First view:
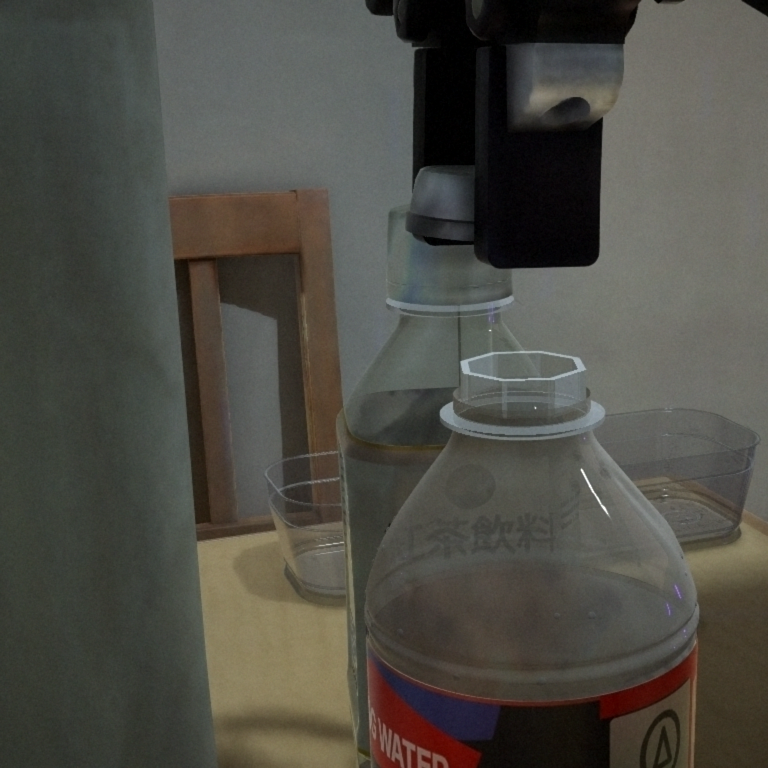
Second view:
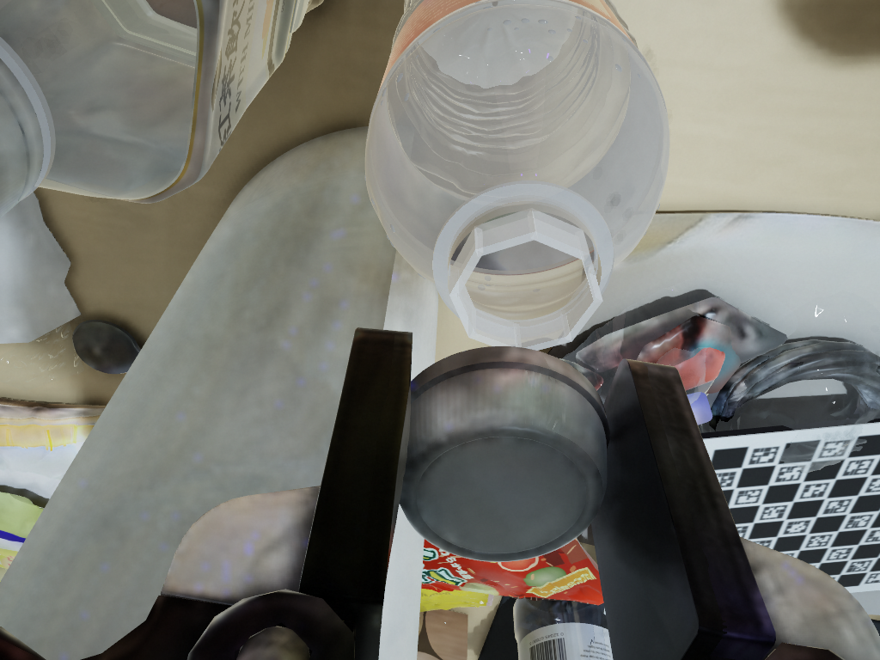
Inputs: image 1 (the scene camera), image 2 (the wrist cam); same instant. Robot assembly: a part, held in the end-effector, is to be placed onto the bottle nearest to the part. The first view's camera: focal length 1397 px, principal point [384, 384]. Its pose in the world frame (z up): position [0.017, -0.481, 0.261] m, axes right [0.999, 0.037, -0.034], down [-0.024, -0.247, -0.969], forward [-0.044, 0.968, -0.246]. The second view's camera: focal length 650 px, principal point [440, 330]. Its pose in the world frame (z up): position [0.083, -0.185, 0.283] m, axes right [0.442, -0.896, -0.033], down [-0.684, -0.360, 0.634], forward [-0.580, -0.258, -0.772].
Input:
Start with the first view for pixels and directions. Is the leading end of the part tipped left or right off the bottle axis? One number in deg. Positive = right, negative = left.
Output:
-4
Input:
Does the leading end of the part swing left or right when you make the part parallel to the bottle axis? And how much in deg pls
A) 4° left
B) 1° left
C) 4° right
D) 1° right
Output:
C
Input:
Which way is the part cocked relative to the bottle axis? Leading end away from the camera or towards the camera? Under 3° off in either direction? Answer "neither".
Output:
neither
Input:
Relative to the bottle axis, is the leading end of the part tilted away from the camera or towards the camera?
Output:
Towards
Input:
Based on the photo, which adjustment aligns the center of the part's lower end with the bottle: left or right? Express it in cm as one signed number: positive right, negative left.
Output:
+0.67
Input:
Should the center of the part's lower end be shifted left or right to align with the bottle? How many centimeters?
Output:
Right, 0.67 cm
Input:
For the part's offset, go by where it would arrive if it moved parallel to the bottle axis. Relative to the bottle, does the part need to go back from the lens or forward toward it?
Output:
Forward toward the lens, 2.3 mm.
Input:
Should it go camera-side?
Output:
Yes.
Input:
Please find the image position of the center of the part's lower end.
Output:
[484, 233]
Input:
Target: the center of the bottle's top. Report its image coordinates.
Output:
[522, 365]
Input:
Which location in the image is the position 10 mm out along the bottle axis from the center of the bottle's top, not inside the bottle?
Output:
[521, 313]
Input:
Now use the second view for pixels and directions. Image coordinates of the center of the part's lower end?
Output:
[497, 434]
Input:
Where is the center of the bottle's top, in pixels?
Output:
[525, 298]
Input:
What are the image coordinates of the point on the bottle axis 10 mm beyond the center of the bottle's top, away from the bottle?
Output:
[530, 338]
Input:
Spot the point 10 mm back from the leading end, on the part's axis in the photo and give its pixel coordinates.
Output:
[501, 490]
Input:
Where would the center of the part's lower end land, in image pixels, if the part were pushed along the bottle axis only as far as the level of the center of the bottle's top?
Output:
[492, 320]
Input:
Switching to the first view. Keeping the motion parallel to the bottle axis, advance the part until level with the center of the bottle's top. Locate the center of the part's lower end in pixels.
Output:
[486, 362]
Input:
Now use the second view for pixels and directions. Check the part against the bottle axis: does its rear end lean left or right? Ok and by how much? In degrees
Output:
Right, 1°
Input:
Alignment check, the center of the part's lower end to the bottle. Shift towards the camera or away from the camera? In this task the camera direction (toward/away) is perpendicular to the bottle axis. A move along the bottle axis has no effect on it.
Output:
Towards
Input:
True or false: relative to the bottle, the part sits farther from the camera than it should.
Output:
True
